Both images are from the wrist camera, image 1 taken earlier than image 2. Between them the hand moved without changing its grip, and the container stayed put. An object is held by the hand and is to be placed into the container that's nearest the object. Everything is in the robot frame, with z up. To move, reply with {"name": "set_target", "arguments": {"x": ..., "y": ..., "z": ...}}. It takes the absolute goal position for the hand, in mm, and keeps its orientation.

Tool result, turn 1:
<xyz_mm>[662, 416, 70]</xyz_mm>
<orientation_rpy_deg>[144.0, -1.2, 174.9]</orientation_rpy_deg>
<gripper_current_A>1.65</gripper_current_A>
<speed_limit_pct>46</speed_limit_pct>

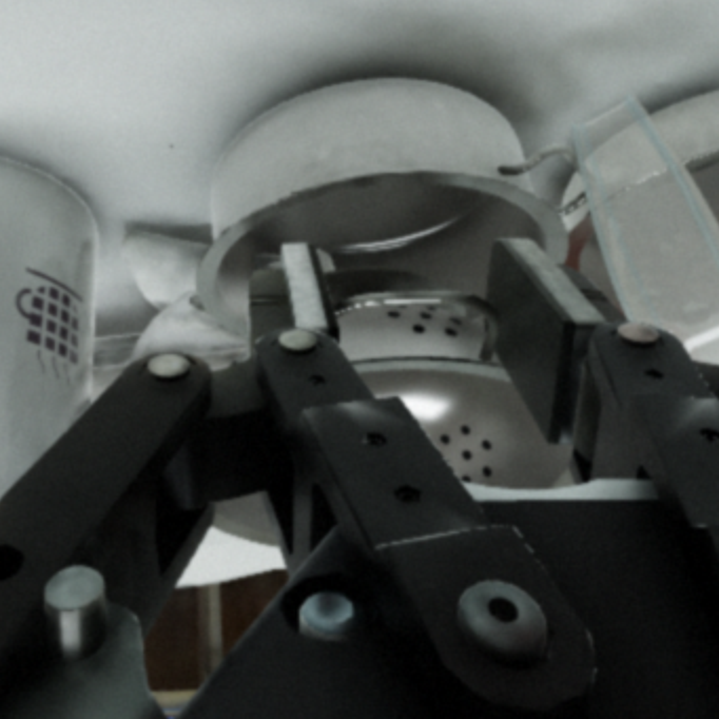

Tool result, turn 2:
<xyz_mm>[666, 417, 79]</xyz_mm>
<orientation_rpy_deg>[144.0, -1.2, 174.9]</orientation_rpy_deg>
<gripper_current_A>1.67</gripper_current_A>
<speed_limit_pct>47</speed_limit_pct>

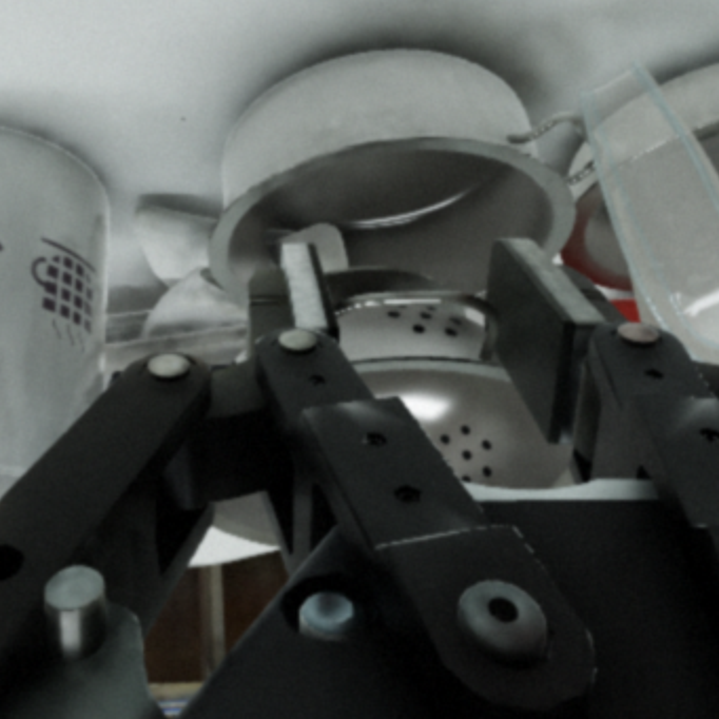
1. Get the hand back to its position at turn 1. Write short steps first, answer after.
Now at [666, 417, 79]
Move by [-4, -1, -9]
x: 666 - 4 = 662
y: 417 - 1 = 416
z: 79 - 9 = 70
So: {"name": "set_target", "arguments": {"x": 662, "y": 416, "z": 70}}

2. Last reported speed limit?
47%
